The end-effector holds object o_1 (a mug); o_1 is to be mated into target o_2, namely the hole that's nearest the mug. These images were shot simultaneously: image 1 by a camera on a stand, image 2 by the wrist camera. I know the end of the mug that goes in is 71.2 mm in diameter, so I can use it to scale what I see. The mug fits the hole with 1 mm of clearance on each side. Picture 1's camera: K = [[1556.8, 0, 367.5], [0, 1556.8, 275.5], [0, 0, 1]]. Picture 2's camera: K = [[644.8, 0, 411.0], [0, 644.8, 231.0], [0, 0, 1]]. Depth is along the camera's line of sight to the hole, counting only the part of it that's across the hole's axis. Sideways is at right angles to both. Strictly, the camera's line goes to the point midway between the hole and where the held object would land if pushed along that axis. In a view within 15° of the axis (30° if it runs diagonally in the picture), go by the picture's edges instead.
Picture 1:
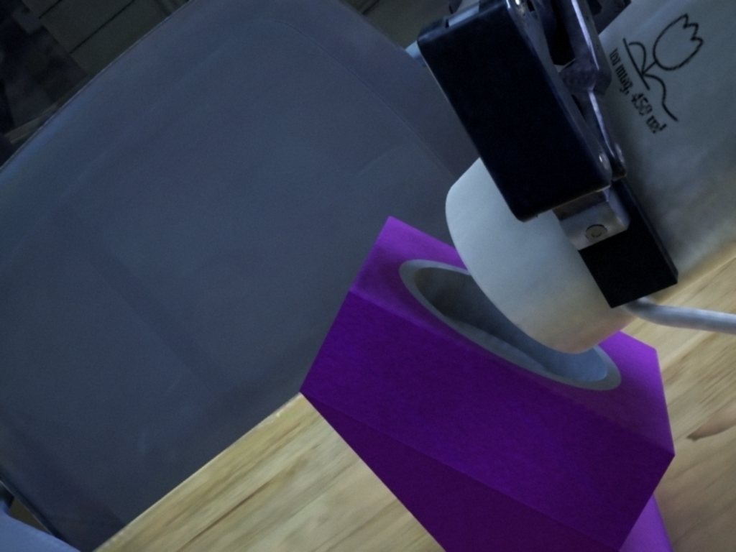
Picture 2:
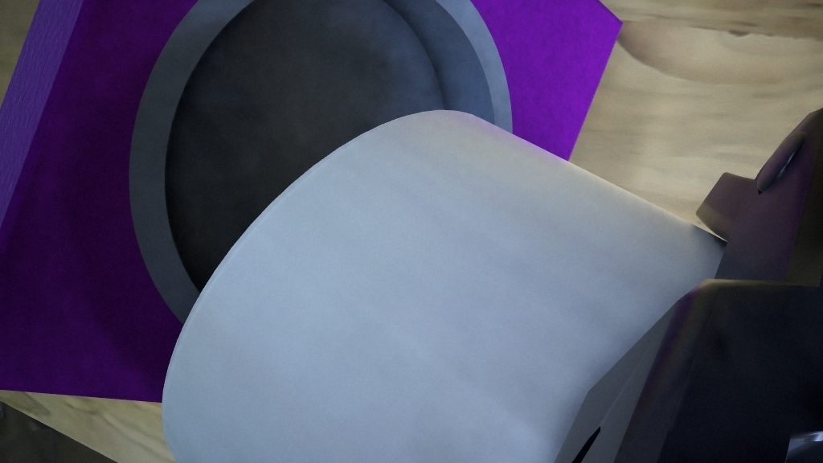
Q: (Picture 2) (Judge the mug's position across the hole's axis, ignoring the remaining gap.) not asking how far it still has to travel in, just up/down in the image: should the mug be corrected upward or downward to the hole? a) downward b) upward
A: b
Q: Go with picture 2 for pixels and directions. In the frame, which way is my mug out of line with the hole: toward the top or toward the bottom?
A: bottom
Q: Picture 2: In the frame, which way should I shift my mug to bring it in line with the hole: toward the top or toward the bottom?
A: top
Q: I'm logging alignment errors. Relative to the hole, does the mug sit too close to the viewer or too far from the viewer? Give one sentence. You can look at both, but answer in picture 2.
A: It sits too close to the viewer.
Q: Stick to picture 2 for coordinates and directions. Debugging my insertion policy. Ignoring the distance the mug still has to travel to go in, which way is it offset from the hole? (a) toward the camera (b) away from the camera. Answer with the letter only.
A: a
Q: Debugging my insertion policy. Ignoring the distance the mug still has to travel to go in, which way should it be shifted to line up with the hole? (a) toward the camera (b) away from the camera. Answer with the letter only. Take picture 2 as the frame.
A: b
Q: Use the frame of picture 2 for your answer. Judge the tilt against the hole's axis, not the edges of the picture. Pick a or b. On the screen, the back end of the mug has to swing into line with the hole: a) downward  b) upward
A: b
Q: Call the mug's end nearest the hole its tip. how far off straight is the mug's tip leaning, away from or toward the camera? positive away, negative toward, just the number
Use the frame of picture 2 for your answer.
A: -21.2°
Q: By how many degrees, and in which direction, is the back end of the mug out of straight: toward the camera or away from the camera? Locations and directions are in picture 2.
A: 21.2°, away from the camera
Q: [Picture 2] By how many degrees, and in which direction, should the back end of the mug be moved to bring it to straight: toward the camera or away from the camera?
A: 21.2°, toward the camera
